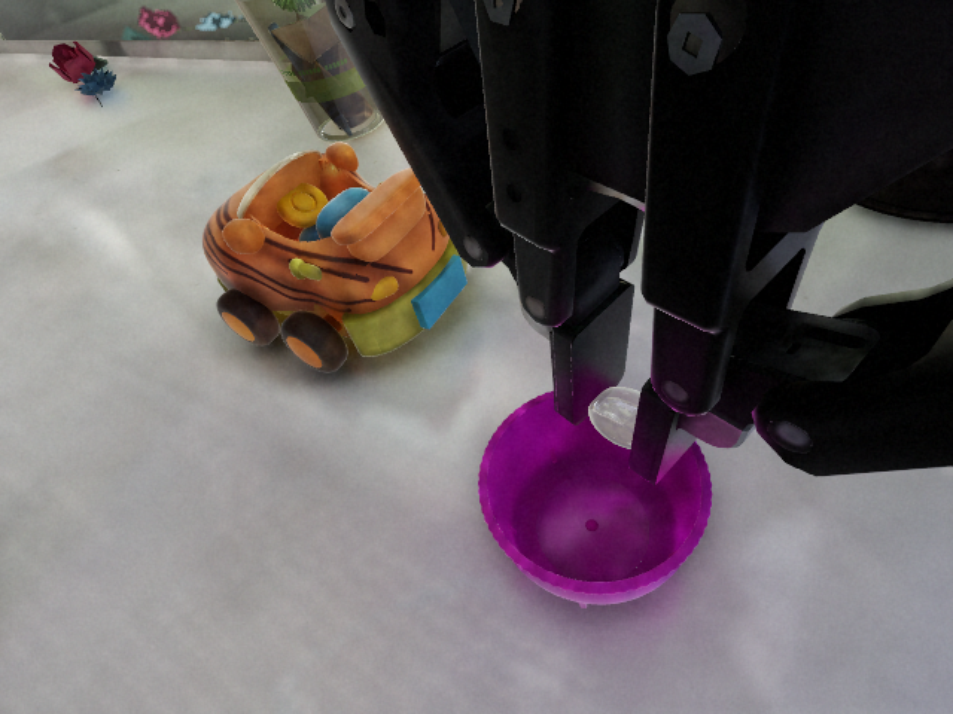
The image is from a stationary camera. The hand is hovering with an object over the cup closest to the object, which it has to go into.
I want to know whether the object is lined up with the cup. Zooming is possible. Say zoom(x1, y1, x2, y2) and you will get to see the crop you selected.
zoom(400, 174, 940, 714)
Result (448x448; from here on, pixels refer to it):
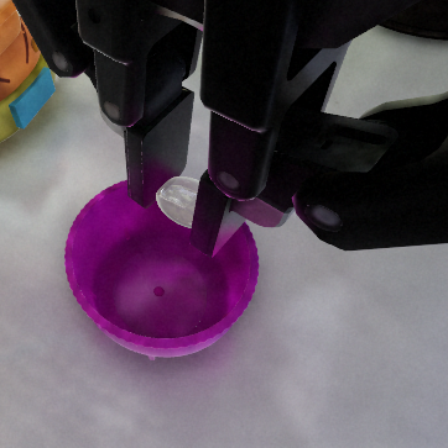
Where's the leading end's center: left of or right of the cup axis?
Right
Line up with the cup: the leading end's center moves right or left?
Left
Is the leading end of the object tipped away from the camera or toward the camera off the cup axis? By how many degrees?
15.3° toward
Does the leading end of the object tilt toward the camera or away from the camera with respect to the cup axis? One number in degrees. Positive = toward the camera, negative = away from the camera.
15.3
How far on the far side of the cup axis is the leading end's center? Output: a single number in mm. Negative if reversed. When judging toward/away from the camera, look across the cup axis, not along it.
12.2
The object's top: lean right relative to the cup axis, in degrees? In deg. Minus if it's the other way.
16.0
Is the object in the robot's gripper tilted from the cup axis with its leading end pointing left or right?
Left
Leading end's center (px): [187, 207]
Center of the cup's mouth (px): [156, 248]
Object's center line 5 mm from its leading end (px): [192, 196]
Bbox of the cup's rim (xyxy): [71, 179, 250, 337]
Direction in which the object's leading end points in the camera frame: [-0.13, 0.80, 0.59]
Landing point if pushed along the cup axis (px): [186, 216]
